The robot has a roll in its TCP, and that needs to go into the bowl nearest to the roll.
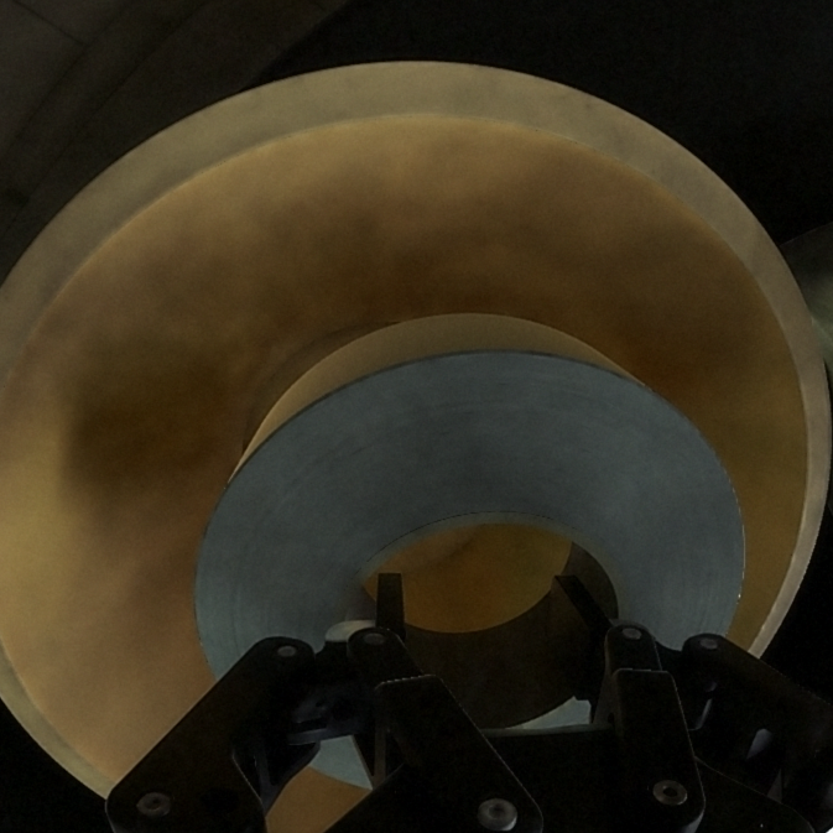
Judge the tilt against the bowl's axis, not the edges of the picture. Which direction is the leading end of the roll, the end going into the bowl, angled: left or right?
right

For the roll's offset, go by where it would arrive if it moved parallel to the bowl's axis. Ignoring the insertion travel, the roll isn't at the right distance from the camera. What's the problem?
It's too close to the camera.

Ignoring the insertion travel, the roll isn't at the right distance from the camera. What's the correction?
Move it farther from the camera.

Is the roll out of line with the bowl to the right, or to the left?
right
